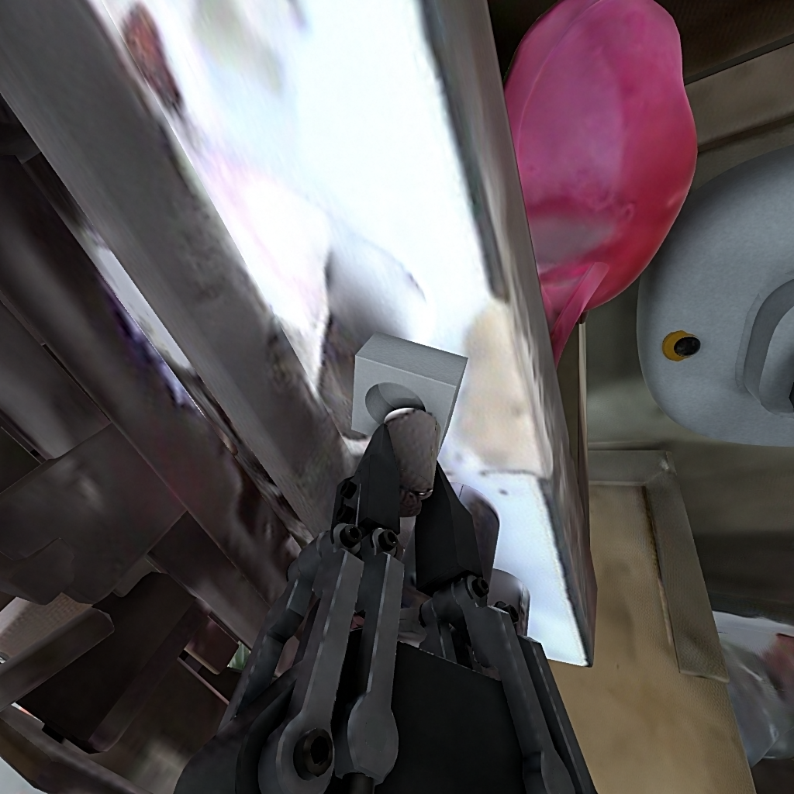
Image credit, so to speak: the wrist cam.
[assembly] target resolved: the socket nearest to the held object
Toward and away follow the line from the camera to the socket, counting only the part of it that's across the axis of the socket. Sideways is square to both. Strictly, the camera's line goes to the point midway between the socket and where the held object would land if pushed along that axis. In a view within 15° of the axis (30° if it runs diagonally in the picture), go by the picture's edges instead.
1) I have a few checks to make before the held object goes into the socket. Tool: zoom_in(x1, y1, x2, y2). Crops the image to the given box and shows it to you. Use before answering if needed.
zoom_in(330, 360, 490, 520)
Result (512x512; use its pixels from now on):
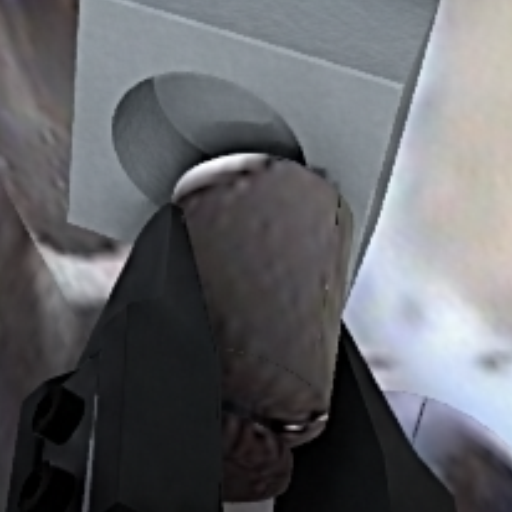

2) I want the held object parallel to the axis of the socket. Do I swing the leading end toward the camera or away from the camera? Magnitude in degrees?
7° away

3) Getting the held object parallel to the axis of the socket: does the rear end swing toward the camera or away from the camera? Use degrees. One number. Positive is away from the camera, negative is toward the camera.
-7

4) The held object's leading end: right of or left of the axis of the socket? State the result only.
Right

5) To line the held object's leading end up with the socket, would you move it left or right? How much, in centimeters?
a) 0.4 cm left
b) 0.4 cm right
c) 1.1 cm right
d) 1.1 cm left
d

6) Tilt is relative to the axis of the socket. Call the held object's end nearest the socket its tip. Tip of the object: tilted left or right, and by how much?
Left by 12°

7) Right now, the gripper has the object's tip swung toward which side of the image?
Left

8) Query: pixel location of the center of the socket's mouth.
x=207, y=155

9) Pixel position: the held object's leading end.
x=265, y=201

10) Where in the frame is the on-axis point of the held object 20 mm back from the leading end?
x=240, y=314

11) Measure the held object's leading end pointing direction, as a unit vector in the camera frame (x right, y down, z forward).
[0.19, -0.72, 0.66]

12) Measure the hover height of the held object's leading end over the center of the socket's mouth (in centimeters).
0.5

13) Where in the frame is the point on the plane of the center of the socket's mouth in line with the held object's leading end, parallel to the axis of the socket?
x=275, y=181

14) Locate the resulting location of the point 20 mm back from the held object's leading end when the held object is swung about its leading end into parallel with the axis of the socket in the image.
x=219, y=293
